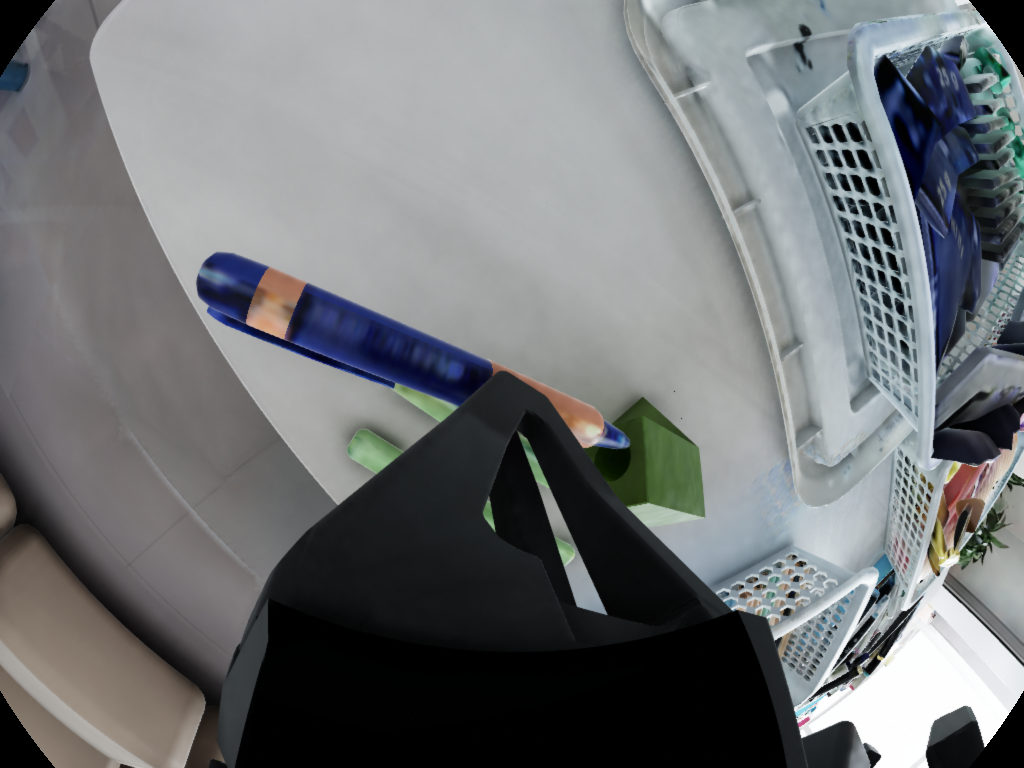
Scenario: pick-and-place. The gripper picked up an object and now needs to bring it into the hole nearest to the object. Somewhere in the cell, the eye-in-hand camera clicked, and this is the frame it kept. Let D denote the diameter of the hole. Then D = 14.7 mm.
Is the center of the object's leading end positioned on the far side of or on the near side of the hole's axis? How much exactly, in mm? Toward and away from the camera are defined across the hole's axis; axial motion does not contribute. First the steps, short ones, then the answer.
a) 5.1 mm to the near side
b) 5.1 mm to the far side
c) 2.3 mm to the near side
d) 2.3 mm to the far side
Leading end at (626, 443), hole at (611, 459)
Gap along the axis ≈ 2.8 mm
Pushed straight in, it lands at (631, 445)
Its miss has a component of 12.4 px to the near side
Scale that way ≈ 2.42 px/mm
Offset = 12.4 / 2.42 = 5.1 mm
Final answer: a

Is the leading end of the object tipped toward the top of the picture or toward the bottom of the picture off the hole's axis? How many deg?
up, 2°

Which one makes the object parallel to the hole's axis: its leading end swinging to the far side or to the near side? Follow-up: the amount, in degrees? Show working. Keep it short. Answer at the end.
If it were straight, the object would be seen about 38° from end-on
It's seen about 44° from end-on
Its rear end leans 44 - 38 = 6° to the far side, so its leading end points to the near side
Final answer: far side, 6°
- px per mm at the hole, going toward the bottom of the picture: 3.1
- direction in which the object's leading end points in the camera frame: [0.81, 0.33, 0.48]
